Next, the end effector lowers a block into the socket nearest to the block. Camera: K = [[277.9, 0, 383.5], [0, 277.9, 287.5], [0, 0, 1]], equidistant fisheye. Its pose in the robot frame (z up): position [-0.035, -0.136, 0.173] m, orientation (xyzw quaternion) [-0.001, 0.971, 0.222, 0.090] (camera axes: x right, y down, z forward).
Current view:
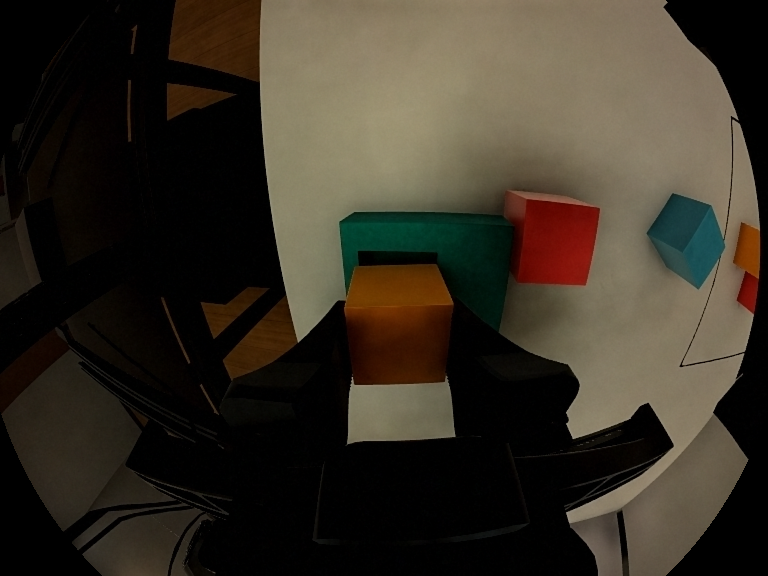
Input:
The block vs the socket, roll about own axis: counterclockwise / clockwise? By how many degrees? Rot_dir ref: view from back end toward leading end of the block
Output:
0°

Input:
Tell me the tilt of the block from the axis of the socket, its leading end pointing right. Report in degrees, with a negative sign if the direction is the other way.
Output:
-9

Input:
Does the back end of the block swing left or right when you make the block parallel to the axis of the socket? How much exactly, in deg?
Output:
Left, 9°

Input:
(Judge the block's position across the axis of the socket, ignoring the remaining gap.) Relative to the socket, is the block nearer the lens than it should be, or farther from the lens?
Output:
Farther

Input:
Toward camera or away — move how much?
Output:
3.6 mm toward the camera.

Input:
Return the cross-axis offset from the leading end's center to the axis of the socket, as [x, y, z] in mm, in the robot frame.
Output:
[0.3, -3.8, 0.0]

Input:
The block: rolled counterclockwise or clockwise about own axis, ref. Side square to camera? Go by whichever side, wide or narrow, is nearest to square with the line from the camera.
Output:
Clockwise

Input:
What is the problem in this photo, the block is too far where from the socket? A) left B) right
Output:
B

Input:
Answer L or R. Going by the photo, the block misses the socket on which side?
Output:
R

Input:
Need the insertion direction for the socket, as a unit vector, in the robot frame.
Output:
[0.00, 0.00, -1.00]
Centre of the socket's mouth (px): (397, 287)
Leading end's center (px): (396, 300)
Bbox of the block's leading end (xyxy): [354, 263, 437, 333]
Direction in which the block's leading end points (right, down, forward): [0.01, -0.45, 0.90]
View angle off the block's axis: 29°
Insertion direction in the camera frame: [0.17, -0.43, 0.89]
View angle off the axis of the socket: 27°
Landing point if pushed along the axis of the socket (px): (398, 294)
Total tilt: 9°
